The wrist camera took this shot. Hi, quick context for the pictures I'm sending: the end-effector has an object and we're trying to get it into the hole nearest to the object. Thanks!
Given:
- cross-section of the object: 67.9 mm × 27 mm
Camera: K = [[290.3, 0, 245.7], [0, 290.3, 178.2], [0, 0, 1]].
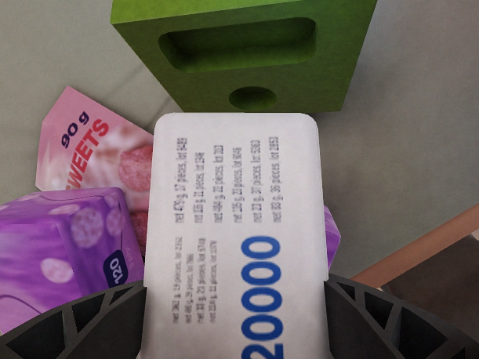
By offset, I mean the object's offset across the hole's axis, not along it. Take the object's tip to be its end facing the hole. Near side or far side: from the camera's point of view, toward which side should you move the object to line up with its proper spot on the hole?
Near side
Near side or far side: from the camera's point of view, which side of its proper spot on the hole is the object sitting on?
Far side
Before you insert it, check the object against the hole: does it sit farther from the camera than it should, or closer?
Farther
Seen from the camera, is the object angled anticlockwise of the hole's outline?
No
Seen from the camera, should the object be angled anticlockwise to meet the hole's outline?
Yes
